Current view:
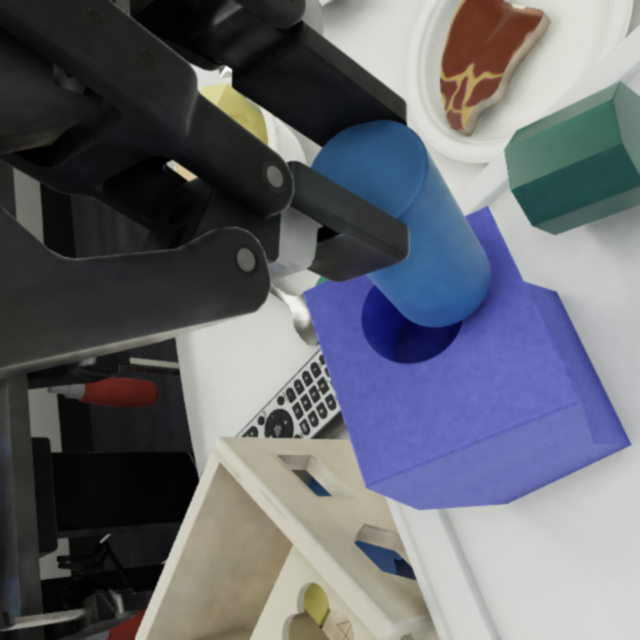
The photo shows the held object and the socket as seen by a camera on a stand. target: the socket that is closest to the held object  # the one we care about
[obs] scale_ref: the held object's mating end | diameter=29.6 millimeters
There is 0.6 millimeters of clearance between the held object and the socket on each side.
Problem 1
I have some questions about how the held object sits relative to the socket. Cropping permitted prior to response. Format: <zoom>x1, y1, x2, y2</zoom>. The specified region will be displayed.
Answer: <zoom>290, 100, 580, 390</zoom>
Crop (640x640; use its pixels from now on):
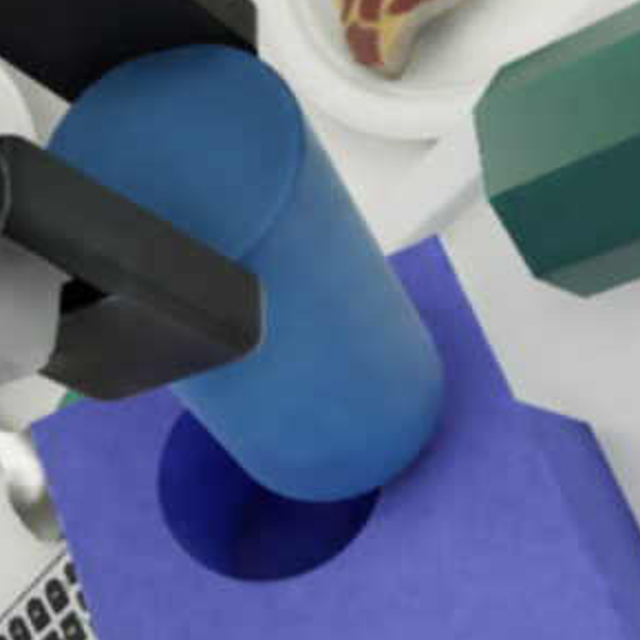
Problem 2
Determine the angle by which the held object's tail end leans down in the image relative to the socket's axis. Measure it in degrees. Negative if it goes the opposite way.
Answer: -2
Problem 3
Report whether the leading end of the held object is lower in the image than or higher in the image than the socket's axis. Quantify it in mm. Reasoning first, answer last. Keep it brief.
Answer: Leading end at (332, 397), socket at (268, 470)
Gap along the axis ≈ 1.6 mm
Pushed straight in, it lands at (335, 402)
Its miss has a component of 58.3 px up in the image
Scale that way ≈ 7.06 px/mm
Offset = 58.3 / 7.06 = 8.3 mm
Final answer: Higher, 8.3 mm
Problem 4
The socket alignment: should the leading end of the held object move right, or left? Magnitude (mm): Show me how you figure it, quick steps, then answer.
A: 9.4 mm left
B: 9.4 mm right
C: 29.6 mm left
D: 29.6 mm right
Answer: Leading end at (332, 397), socket at (268, 470)
Gap along the axis ≈ 1.6 mm
Pushed straight in, it lands at (335, 402)
Its miss has a component of 70.4 px right
Scale that way ≈ 7.51 px/mm
Offset = 70.4 / 7.51 = 9.4 mm
Final answer: A
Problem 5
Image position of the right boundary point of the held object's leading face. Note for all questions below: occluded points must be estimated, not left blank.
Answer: (444, 378)
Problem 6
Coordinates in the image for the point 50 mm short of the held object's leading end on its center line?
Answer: (199, 212)
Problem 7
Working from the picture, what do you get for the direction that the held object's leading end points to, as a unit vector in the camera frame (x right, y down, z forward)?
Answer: [0.41, 0.35, 0.84]
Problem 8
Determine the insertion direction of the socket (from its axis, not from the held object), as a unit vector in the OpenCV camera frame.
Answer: [0.36, 0.32, 0.87]
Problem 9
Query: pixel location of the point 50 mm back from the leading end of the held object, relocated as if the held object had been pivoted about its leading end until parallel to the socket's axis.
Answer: (224, 220)
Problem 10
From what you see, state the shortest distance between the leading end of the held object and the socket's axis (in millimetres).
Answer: 12.5 mm
